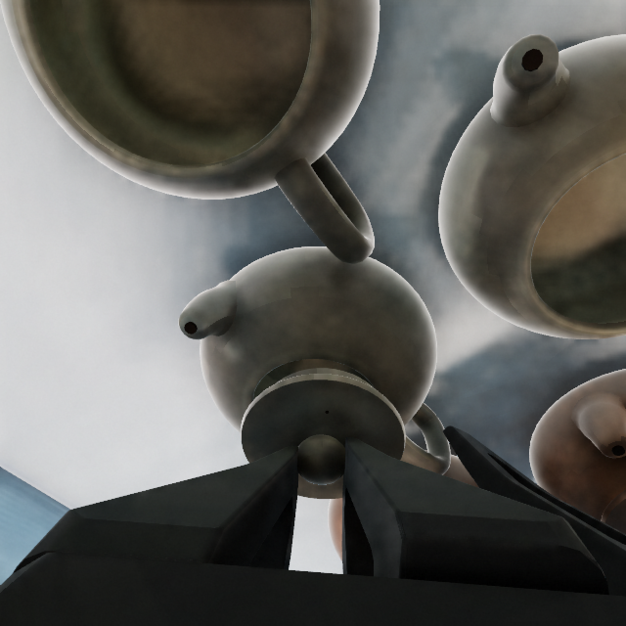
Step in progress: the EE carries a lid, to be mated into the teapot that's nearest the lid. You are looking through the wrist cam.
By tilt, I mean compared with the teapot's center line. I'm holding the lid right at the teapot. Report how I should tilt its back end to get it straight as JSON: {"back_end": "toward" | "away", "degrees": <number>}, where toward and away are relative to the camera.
{"back_end": "away", "degrees": 5}

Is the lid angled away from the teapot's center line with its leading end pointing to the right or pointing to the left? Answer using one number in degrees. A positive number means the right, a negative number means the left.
0

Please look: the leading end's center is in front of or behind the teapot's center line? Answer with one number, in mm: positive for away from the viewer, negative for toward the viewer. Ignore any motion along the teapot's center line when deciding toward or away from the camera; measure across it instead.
-6

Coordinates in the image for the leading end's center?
(323, 417)

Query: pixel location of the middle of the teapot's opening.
(315, 409)

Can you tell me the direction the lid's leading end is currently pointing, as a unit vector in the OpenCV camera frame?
[0.05, -0.49, 0.87]

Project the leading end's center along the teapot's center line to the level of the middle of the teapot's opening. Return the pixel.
(324, 396)

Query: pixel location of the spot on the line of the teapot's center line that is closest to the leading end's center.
(314, 429)

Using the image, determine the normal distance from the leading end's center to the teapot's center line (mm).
6 mm
